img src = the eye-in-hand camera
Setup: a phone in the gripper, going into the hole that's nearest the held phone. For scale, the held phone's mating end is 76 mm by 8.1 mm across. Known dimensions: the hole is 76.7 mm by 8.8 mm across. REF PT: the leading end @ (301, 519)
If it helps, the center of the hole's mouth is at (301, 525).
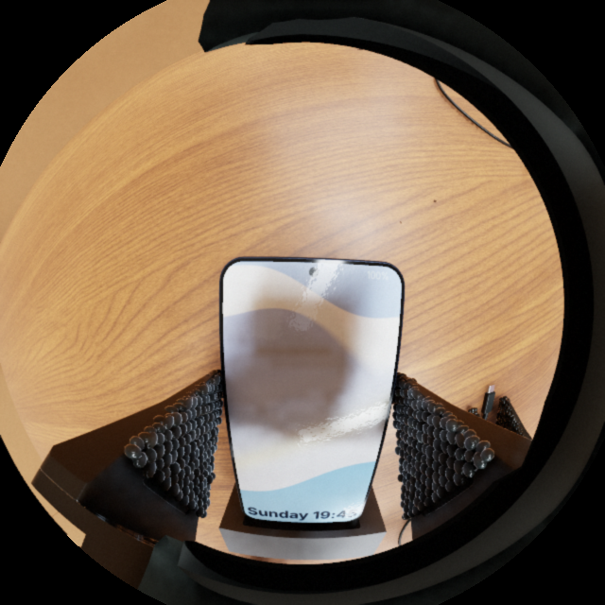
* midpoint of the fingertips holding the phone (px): (309, 388)
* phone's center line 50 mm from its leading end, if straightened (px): (304, 473)
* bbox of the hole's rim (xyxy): [242, 515, 360, 528]
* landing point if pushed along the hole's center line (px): (301, 521)

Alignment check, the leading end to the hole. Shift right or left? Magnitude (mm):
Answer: right, 0.2 mm

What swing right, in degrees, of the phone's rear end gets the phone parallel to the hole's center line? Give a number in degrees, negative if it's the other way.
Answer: 0

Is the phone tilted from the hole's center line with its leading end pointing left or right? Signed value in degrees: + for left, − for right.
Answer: 0
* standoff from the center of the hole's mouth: 4.0 mm
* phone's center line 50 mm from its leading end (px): (304, 473)

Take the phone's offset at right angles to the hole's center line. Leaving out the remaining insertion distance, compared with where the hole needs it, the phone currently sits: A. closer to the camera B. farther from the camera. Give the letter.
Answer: B

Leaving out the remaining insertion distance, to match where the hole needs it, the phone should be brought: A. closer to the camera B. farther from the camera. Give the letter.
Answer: A
